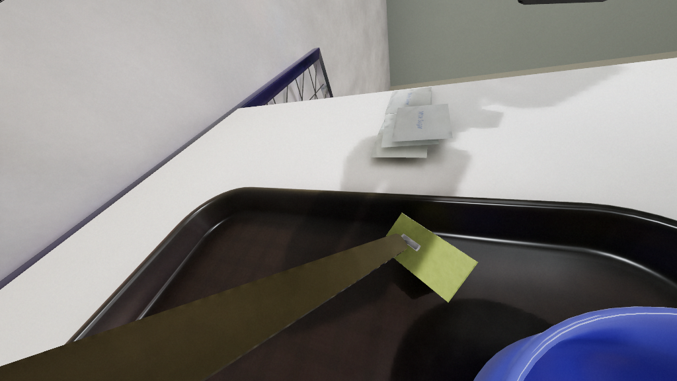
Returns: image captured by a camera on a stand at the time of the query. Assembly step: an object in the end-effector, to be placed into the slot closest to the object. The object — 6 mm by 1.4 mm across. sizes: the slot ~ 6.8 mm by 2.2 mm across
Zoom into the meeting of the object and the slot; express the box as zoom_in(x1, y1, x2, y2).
zoom_in(350, 180, 450, 280)
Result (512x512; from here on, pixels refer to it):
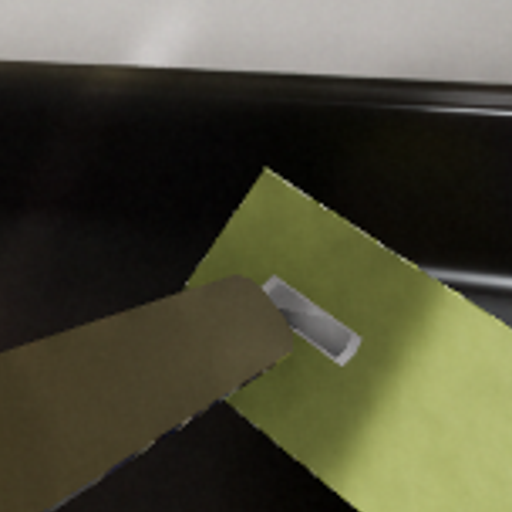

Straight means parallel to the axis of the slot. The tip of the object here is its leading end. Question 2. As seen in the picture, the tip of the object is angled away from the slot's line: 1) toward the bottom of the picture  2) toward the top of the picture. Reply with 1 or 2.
2

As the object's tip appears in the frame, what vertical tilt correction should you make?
Tip tilted down

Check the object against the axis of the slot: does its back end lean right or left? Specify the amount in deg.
Left, 4°

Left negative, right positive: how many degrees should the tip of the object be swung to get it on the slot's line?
-4°

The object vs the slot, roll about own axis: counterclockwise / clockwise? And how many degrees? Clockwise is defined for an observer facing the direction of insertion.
Clockwise, 19°

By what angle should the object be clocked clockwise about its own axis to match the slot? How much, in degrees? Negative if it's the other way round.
-19
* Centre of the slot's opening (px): (306, 319)
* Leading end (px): (268, 311)
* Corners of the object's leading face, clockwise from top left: (236, 285), (252, 273), (301, 338), (284, 350)
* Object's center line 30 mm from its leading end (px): (67, 407)
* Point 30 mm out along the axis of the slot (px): (190, 297)
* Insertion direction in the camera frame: [0.50, 0.25, 0.83]
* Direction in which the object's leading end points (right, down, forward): [0.55, 0.08, 0.83]

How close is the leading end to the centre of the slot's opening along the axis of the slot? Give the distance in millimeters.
Hard to tell when looking along the axis: roughly 8 to 19 mm. A side view would help.
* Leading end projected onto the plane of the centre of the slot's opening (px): (306, 318)
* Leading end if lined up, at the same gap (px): (269, 312)
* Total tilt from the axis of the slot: 11°
